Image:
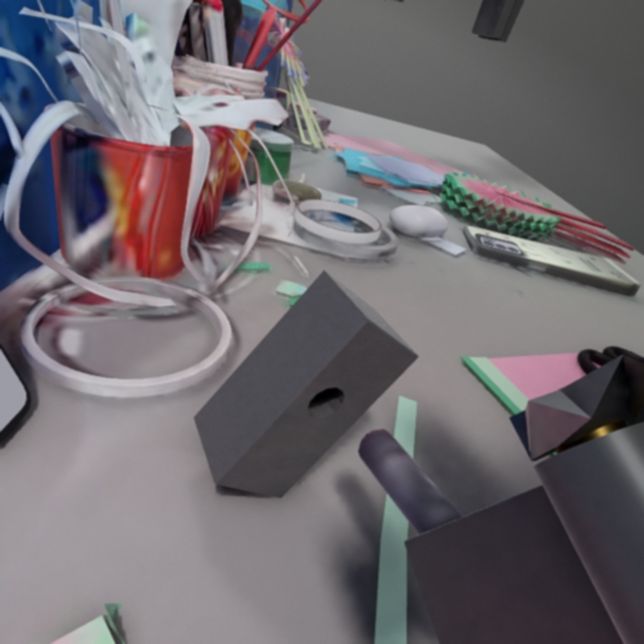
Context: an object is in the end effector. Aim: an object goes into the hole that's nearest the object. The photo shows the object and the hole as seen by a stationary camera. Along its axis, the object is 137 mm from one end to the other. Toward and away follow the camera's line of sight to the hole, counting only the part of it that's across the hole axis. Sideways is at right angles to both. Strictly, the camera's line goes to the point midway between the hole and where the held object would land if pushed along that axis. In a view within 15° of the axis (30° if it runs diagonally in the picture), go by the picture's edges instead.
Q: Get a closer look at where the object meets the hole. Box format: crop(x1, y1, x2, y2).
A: crop(190, 320, 460, 590)
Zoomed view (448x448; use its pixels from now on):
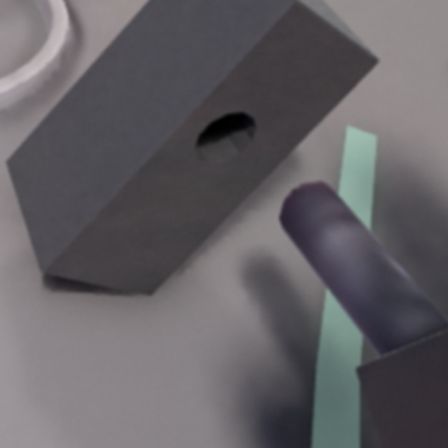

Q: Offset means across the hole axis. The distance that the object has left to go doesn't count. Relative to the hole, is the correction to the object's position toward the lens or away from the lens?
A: Toward the lens

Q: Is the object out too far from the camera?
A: Yes

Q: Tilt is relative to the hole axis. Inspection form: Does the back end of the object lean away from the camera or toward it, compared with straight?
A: The back end leans 6° toward the camera.

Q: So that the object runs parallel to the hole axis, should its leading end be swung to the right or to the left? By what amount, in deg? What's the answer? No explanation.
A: 3° right

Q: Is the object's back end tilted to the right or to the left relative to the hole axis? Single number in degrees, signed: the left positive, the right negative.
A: -3
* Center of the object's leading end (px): [301, 199]
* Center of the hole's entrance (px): [225, 138]
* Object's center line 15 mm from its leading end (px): [349, 260]

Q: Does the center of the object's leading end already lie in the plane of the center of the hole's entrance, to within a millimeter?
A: No
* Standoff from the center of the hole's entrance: 17.6 mm
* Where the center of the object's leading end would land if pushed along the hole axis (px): [255, 132]
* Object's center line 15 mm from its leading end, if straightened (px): [347, 268]
